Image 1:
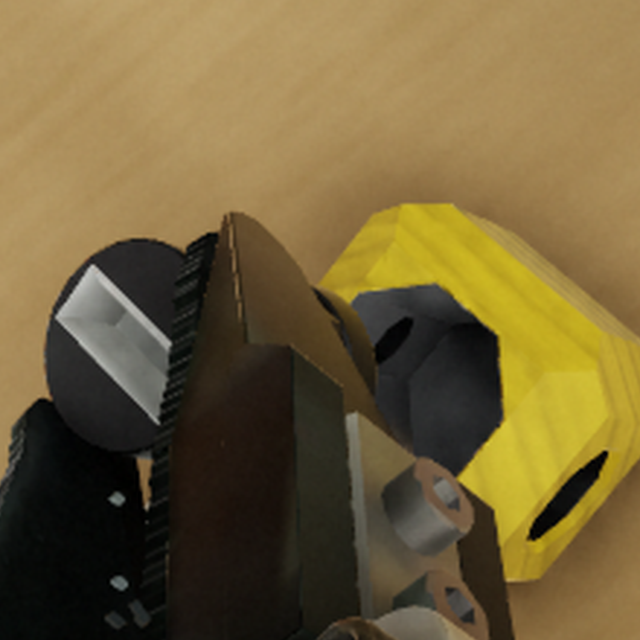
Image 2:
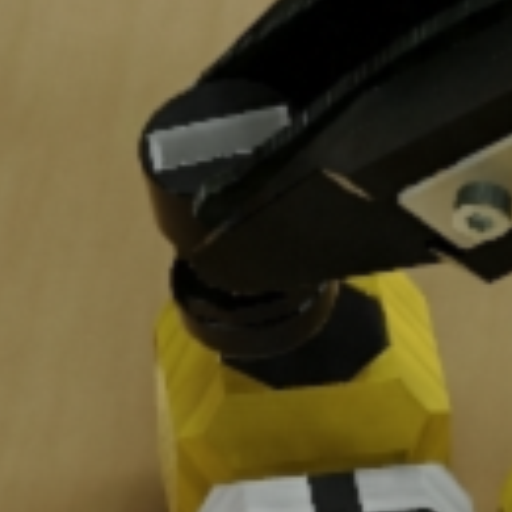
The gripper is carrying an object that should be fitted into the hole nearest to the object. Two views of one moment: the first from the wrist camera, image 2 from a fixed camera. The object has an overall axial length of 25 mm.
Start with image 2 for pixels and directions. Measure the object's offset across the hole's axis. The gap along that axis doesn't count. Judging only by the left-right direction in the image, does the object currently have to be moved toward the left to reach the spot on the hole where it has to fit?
No
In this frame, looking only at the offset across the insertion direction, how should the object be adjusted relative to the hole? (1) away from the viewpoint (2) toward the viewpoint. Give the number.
1
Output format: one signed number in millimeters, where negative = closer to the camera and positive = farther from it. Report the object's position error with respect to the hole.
-5
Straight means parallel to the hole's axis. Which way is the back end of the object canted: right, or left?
It's canted left.
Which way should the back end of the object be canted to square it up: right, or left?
It should be canted right.
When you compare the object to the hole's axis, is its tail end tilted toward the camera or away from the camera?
Toward
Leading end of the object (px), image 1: [302, 383]
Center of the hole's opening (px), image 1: [402, 386]
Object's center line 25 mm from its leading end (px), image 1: [129, 345]
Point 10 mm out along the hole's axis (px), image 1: [361, 376]
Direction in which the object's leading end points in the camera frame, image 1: [0.57, 0.15, 0.81]
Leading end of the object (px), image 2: [259, 306]
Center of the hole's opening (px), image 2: [300, 329]
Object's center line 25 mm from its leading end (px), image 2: [221, 139]
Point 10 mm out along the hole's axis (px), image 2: [298, 257]
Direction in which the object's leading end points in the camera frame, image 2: [0.12, 0.68, 0.72]
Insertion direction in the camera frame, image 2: [-0.01, 0.76, 0.65]
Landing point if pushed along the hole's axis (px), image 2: [260, 361]
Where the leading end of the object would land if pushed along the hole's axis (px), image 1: [335, 390]
